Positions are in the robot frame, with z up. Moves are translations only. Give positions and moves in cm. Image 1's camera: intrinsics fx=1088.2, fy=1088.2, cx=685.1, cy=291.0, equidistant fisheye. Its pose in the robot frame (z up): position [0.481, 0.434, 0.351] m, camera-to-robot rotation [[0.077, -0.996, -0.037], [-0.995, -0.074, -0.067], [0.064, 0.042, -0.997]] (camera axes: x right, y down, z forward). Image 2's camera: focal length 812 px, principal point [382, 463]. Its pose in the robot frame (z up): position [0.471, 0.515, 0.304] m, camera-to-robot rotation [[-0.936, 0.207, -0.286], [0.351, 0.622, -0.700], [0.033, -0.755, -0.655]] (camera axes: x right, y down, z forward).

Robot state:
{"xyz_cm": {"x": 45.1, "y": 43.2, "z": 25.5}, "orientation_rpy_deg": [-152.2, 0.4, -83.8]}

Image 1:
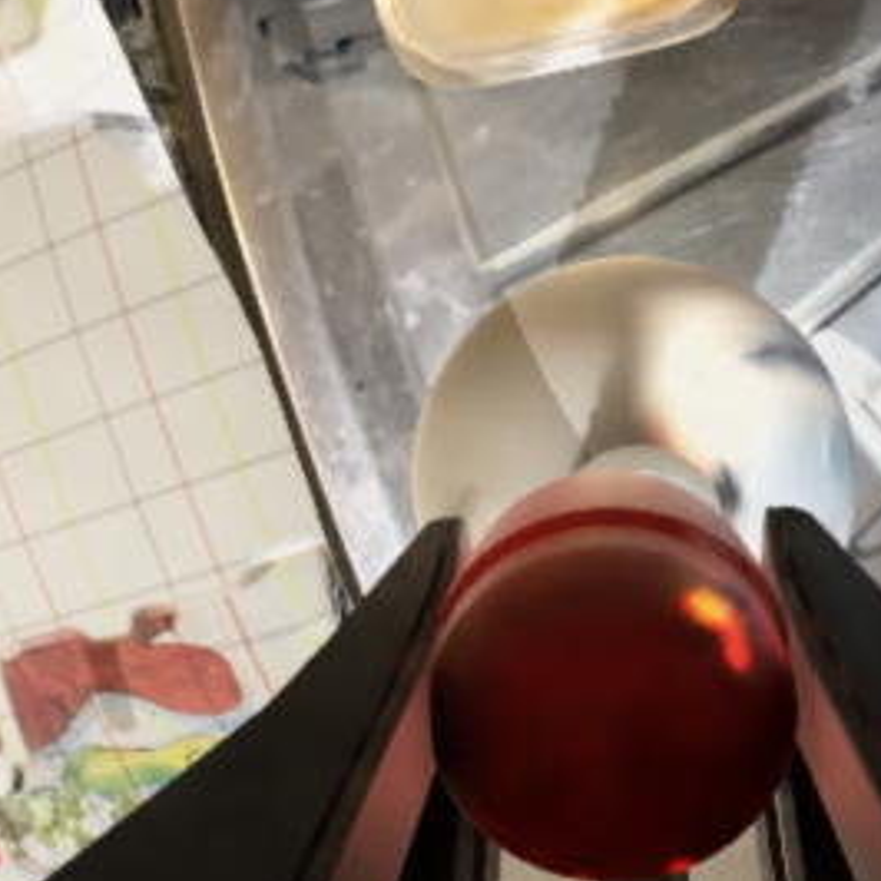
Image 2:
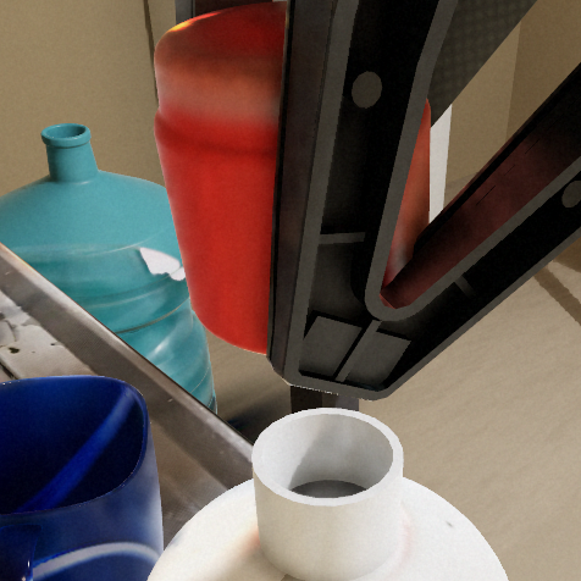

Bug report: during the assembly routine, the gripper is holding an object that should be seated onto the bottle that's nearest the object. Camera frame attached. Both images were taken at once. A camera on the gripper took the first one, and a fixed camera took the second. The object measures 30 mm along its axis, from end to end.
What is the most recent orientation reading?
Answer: [-152.2, 0.4, -83.8]

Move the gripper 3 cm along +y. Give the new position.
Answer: {"x": 45.1, "y": 46.2, "z": 25.5}

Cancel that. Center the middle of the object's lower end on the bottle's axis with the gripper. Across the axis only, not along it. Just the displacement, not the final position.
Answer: {"x": -0.3, "y": -0.4, "z": 0.0}
